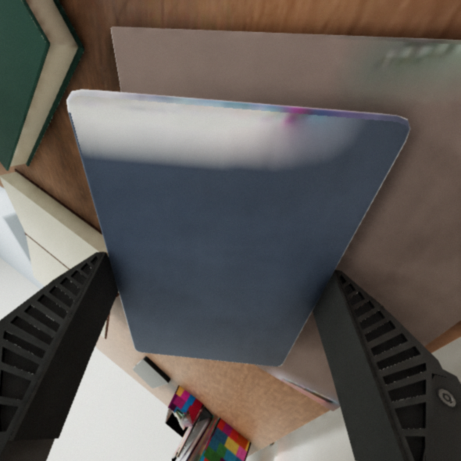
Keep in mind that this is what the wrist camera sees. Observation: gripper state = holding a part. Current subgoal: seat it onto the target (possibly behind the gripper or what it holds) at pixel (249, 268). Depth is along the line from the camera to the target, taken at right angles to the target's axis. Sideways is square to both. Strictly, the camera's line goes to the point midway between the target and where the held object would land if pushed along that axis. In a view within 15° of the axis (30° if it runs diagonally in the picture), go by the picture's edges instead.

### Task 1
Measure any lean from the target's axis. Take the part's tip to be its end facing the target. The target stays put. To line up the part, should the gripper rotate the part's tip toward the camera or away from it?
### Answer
Rotate the tip 11.4° toward the camera.

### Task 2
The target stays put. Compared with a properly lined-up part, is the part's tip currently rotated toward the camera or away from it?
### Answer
The tip is rotated 11.4° away from the camera.

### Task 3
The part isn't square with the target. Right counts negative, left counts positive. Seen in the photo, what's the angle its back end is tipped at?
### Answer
-23.9°

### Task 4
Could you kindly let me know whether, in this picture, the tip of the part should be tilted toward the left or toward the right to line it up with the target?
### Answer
The tip should be tilted toward the right.

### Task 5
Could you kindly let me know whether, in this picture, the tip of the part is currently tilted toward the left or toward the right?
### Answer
The tip is tilted toward the left.

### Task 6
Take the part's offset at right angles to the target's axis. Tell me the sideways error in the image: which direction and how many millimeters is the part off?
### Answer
Left, 15.6 mm

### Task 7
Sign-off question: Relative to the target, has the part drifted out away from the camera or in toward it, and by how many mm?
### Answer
In toward the camera, 16.2 mm

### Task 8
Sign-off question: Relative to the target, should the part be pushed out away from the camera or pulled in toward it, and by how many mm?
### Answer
Out away from the camera, 16.2 mm
